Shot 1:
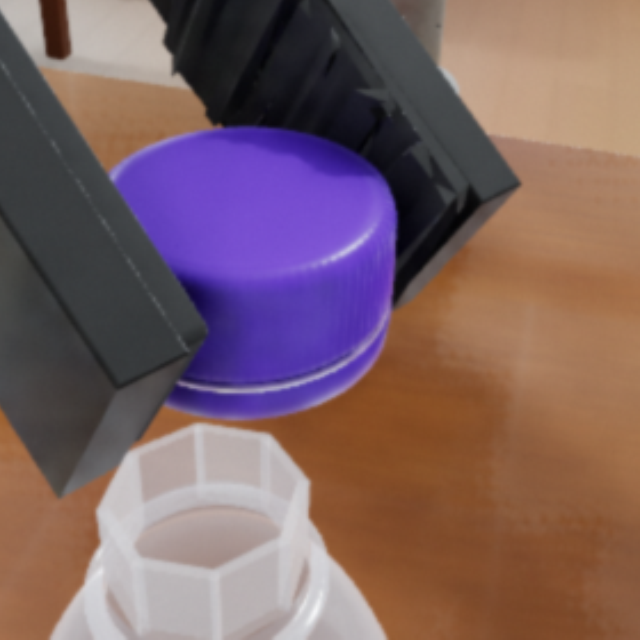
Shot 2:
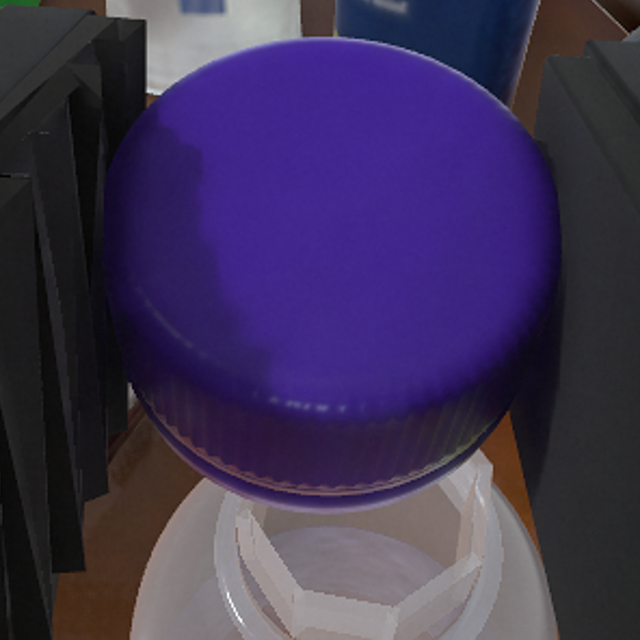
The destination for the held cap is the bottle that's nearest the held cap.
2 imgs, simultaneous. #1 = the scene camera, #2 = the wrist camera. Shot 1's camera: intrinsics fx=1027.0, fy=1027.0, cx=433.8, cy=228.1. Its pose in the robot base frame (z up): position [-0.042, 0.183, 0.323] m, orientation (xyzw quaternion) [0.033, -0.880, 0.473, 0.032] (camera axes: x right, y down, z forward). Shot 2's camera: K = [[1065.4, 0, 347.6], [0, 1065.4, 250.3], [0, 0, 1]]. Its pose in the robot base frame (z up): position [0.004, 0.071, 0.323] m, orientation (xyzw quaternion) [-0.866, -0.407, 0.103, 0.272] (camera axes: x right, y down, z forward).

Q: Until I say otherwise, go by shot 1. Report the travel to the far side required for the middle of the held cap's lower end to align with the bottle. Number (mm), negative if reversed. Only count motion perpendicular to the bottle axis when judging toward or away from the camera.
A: -0.3

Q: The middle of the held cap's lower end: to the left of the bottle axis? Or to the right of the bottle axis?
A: Right

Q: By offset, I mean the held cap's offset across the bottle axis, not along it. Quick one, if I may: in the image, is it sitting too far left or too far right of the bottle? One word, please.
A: right
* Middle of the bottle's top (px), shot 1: [206, 494]
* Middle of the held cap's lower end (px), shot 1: [249, 321]
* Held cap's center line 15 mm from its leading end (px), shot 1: [246, 204]
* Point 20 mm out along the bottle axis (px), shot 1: [199, 368]
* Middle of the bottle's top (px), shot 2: [365, 490]
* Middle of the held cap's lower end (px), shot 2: [324, 325]
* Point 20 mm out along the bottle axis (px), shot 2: [380, 397]
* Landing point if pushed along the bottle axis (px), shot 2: [318, 459]
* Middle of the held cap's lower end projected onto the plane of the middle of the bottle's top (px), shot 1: [252, 488]
